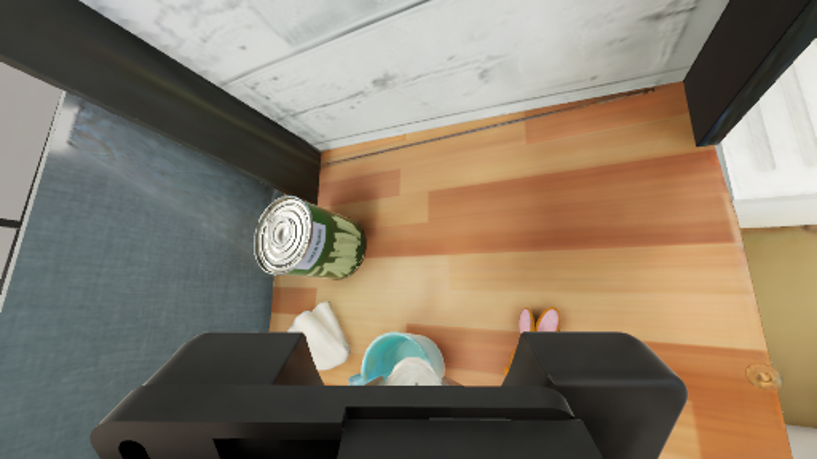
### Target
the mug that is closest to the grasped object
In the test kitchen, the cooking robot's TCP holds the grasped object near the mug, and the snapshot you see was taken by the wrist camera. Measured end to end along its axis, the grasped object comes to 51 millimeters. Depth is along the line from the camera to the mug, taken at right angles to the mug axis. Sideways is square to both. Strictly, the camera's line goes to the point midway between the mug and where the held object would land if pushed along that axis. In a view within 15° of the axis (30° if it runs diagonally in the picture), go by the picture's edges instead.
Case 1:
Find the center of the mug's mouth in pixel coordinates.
(394, 375)
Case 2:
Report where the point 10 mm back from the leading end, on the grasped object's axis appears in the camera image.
(413, 384)
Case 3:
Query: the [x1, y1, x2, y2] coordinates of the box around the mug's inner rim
[362, 334, 430, 419]
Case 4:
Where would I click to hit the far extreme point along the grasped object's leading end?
(392, 394)
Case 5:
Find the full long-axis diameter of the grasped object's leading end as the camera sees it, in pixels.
52
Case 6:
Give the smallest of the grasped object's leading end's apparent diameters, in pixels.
46
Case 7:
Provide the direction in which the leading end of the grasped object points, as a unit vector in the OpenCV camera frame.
[0.02, 0.34, 0.94]
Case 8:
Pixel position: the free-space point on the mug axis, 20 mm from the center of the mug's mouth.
(379, 382)
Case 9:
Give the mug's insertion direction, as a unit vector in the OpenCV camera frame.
[0.45, 0.20, 0.87]
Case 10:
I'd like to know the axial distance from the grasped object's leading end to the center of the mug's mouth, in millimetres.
14.8
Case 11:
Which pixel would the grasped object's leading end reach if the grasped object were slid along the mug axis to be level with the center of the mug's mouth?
(422, 376)
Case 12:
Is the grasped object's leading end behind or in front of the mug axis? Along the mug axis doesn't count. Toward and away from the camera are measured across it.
In front
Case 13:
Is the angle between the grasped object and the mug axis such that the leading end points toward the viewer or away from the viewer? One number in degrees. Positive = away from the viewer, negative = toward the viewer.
26
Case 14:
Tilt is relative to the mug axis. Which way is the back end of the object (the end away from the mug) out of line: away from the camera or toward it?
Toward it
